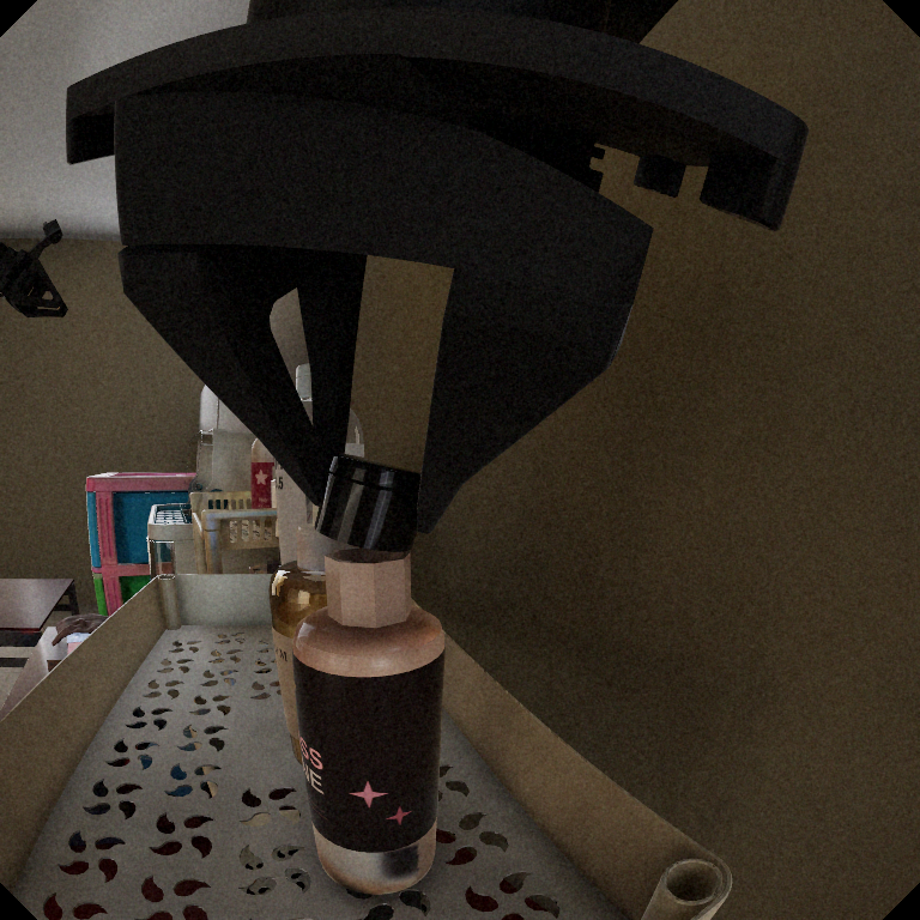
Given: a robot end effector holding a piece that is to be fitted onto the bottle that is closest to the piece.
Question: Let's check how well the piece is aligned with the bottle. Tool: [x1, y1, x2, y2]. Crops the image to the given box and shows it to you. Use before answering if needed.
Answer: [300, 400, 480, 580]
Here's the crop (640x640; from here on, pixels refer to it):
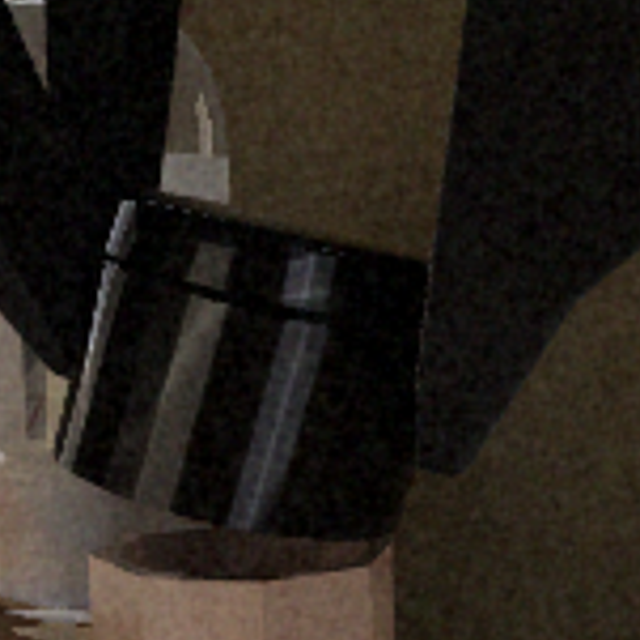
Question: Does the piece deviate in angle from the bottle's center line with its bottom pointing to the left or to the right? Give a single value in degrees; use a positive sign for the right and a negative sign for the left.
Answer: -12.3
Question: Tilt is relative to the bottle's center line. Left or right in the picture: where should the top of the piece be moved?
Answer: Left
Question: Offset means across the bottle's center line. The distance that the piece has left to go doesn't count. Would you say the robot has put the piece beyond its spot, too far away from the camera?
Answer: Yes
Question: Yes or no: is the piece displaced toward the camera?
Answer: No
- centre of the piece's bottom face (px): (229,484)
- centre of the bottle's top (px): (241,547)
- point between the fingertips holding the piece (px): (276,365)
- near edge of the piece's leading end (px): (227,527)
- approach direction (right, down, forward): [0.00, 1.00, 0.00]
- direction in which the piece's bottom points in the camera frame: [-0.22, 0.98, -0.01]
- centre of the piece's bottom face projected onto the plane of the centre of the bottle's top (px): (230,536)
